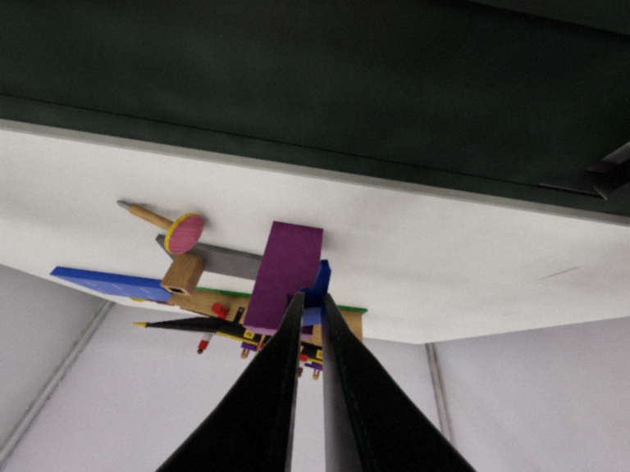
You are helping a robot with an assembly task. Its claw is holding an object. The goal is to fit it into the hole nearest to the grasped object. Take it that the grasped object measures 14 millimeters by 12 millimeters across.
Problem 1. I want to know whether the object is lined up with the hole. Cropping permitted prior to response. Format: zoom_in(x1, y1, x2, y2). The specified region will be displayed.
zoom_in(250, 260, 350, 360)
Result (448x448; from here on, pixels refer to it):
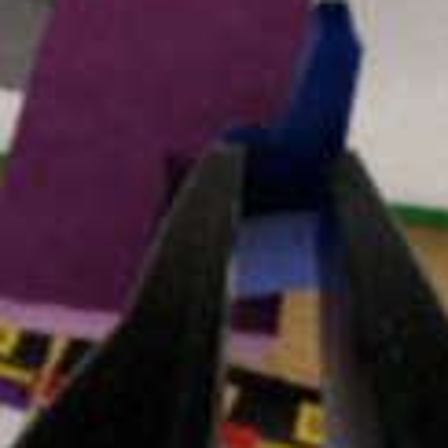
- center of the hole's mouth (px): [209, 206]
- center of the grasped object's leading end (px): [275, 249]
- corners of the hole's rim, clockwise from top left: [166, 154], [265, 168], [254, 261], [149, 246]
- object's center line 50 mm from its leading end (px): [289, 63]
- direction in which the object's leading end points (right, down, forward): [-0.04, 0.69, 0.73]
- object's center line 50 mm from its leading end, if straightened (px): [329, 146]
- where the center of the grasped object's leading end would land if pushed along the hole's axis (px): [268, 263]
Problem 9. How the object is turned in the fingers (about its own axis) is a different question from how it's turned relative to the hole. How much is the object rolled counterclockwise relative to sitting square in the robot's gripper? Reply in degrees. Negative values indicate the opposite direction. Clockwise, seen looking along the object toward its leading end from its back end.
9
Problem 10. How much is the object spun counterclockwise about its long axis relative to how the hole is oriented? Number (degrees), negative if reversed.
13
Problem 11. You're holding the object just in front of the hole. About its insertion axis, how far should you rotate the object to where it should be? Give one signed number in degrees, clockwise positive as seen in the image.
+13°
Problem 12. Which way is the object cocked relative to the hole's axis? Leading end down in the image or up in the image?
down
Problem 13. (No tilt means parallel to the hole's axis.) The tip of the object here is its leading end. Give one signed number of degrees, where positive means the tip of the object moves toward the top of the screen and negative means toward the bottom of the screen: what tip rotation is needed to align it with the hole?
10
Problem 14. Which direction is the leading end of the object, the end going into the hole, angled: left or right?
right
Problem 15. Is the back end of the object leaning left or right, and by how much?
Left, 4°
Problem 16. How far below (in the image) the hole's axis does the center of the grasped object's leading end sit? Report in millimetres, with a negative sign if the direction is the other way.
8.3
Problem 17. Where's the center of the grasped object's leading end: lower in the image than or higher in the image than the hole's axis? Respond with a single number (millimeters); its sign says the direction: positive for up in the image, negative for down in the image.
-8.3
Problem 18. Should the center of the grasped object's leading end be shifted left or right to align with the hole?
left
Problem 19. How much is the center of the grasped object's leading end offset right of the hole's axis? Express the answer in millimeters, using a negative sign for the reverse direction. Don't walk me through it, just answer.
9.6
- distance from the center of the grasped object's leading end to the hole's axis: 12.6 mm
